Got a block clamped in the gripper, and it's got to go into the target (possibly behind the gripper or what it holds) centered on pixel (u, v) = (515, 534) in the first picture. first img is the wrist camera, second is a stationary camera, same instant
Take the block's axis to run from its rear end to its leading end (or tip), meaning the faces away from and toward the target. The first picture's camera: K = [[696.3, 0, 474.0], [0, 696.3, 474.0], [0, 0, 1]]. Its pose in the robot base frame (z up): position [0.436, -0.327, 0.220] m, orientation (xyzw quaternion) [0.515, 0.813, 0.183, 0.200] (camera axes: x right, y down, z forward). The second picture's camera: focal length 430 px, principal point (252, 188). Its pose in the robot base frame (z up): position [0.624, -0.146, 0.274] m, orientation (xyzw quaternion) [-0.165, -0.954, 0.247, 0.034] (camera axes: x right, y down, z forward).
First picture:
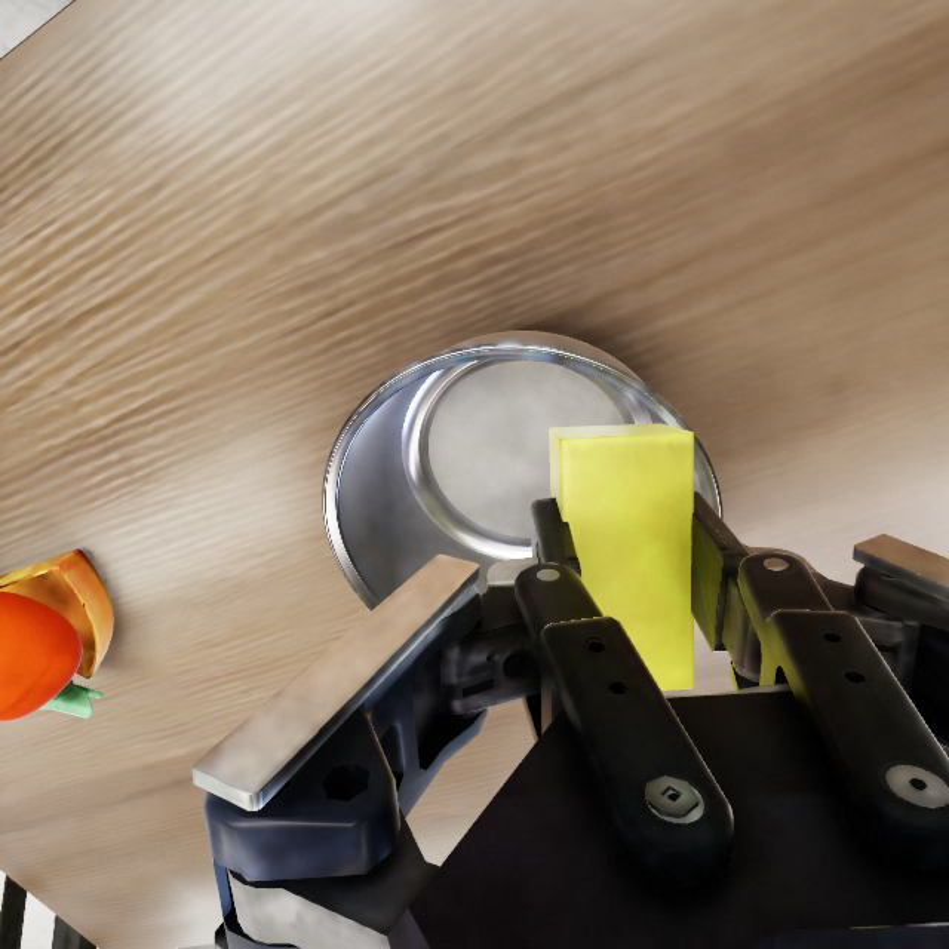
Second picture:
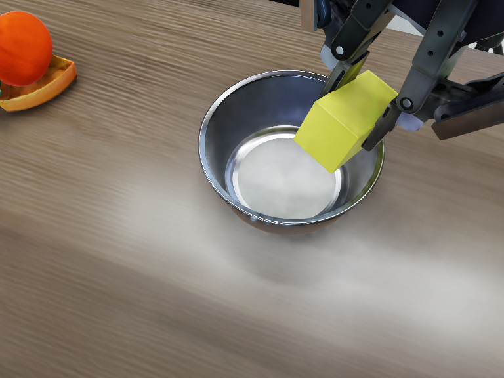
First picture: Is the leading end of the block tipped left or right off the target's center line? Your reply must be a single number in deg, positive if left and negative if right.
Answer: 7

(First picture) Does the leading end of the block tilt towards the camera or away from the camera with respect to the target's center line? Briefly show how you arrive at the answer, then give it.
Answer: Leading end at (607, 537)
20 mm back along its center line: (622, 558)
If it were straight, that would be at (609, 585)
The difference has a component of 24.1 px towards the camera
At about 3.33 px/mm, that's 24.1 / 3.33 = 7.2 mm
Its rear end leans asin(7.2 / 20) = 21° that way, so its leading end points away from the camera
Final answer: away

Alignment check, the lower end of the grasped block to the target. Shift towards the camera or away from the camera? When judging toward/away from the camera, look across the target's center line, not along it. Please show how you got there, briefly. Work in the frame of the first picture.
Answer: The first picture: leading end at (607, 537), target at (515, 534)
The second picture: leading end at (338, 137), target at (291, 139)
Let g be the gap along the axis, d the offset away from the first picture's camera, and s the offset to the right in the first picture
s ≈ 25.4 mm
In the first picture it looks -3.0 mm out along the axis: 0.58 g + 0.81 d - 0.09 s = -3.0
In the second picture it looks 3.7 mm out along the axis: 0.58 g - 0.63 d - 0.51 s = 3.7
Solving: g = 15.6 mm, d = -12.1 mm
Final answer: away
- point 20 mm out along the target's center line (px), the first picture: (509, 576)
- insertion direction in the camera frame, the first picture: [0.14, -0.50, 0.85]
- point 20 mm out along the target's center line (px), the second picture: (293, 119)
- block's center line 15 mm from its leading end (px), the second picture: (350, 119)
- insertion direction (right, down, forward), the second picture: [0.02, 0.48, 0.88]
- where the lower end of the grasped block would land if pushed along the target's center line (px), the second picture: (334, 151)
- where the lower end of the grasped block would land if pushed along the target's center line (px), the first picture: (605, 505)
